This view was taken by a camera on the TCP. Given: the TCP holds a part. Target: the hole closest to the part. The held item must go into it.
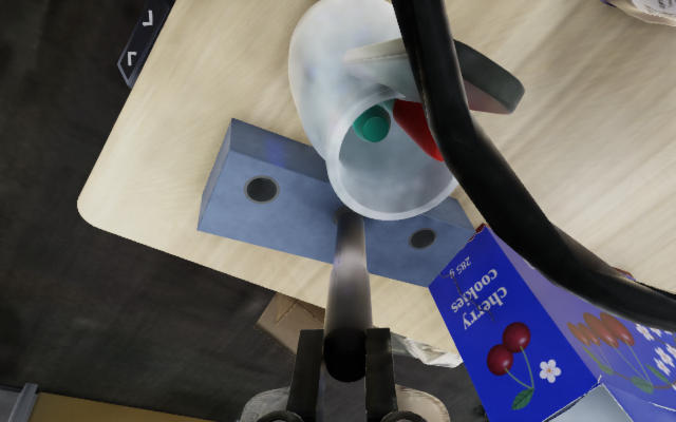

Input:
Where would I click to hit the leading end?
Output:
(350,223)

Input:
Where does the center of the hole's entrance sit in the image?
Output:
(349,216)

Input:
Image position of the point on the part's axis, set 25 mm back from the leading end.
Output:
(350,240)

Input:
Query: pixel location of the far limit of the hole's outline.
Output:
(351,226)

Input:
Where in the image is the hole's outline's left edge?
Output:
(335,220)

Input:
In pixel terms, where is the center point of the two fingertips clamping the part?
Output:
(347,348)

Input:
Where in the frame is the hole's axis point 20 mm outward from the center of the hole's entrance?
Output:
(355,240)

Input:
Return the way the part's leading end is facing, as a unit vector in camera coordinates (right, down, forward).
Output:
[0.04, -0.34, 0.94]

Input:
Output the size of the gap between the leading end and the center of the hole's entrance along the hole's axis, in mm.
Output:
5.5

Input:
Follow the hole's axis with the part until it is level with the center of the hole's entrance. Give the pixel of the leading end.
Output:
(349,216)

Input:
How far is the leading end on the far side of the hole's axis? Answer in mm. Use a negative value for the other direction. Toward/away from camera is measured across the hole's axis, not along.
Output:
0.2

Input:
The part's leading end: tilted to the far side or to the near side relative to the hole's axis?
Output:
Far side

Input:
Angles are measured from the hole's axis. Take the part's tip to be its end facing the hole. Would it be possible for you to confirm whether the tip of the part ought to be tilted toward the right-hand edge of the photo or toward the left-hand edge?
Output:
It ought to be tilted toward the left-hand edge.

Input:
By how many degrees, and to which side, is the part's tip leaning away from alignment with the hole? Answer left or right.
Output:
6 degrees, right
